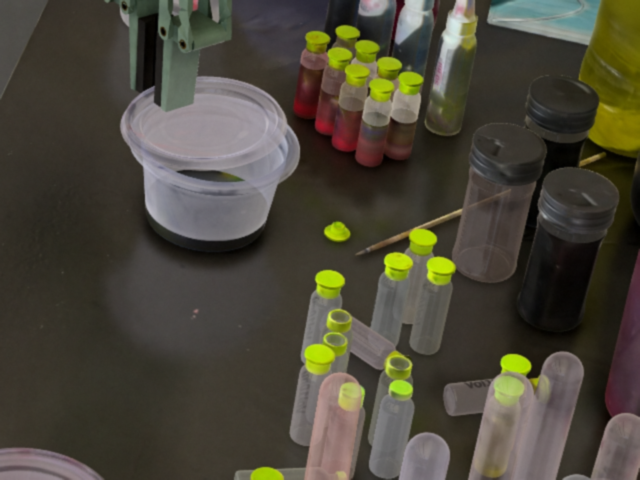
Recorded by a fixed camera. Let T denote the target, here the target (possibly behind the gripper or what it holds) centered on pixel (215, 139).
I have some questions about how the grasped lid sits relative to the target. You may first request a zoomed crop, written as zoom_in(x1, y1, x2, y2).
zoom_in(0, 0, 380, 380)
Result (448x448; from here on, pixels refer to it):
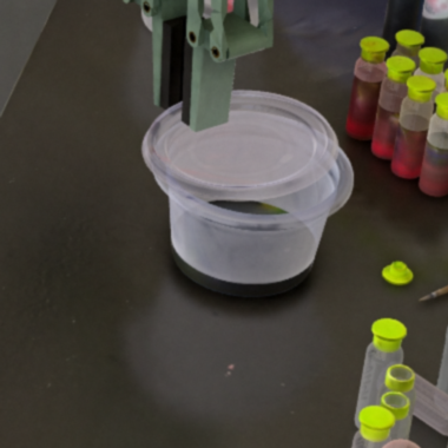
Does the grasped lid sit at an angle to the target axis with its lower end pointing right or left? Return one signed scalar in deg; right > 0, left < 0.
7
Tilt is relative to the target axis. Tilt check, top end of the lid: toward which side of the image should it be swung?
Right
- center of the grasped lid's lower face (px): (240, 148)
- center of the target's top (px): (253, 164)
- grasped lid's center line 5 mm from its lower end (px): (240, 140)
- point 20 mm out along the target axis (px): (257, 132)
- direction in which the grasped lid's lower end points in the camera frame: [-0.02, 0.81, 0.58]
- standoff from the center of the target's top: 8.4 mm
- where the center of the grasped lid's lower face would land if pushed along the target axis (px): (238, 162)
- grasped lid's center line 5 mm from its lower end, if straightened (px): (241, 140)
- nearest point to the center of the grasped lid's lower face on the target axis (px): (255, 151)
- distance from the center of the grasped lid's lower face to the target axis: 7.8 mm
